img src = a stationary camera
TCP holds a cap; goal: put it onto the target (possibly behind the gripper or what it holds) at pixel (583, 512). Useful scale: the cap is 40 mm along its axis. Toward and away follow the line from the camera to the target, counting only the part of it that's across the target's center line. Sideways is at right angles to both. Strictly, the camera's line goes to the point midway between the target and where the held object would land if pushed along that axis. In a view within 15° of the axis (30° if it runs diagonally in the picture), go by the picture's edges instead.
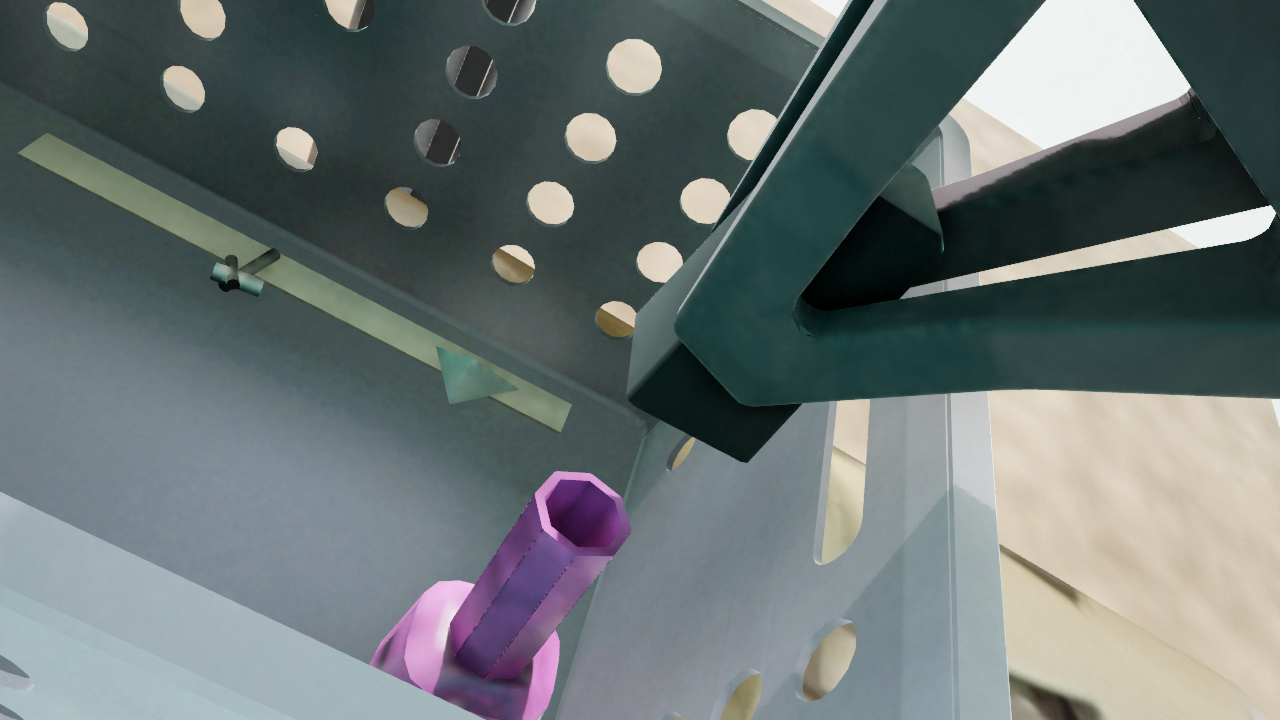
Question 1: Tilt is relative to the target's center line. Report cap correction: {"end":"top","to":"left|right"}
{"end":"top","to":"left"}

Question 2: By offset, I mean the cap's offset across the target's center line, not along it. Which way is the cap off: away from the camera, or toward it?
away

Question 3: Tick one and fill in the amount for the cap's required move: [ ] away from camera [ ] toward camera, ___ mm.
Toward camera, 10.4 mm

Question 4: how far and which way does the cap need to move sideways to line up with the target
1.6 mm left

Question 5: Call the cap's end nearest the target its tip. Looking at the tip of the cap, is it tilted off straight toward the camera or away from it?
Toward
